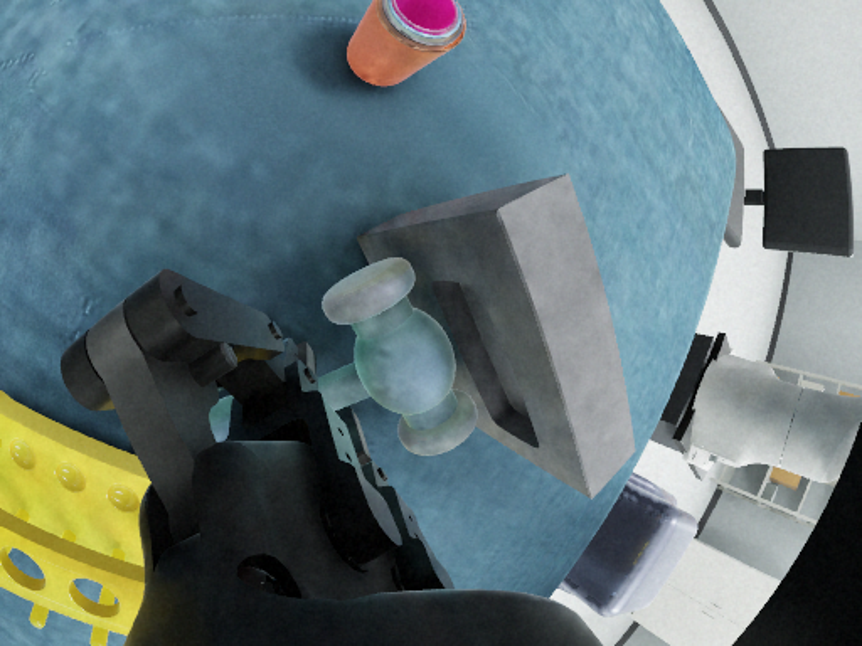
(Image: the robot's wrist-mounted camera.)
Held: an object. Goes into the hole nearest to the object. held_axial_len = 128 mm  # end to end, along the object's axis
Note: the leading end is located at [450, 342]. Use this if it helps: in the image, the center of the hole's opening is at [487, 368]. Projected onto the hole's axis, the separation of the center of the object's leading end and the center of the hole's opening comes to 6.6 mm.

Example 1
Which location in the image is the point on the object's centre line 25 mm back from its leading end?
[389, 368]
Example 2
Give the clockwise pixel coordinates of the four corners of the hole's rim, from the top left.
[426, 279], [478, 284], [544, 453], [492, 423]
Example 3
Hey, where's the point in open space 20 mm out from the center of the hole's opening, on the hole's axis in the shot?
[446, 399]
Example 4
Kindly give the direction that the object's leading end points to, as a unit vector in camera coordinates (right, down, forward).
[0.91, -0.40, -0.07]
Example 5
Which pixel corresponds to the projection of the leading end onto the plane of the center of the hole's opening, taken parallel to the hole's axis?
[463, 332]
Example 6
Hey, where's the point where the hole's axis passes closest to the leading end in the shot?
[474, 378]
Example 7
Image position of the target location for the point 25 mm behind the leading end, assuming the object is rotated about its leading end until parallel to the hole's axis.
[395, 379]
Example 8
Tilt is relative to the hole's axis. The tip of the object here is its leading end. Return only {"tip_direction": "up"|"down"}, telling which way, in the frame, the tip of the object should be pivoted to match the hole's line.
{"tip_direction": "up"}
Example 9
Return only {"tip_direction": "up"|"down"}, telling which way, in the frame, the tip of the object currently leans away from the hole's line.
{"tip_direction": "down"}
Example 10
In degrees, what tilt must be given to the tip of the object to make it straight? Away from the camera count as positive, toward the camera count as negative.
+21°
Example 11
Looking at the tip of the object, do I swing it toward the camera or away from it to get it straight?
Away
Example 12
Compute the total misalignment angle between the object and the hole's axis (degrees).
25
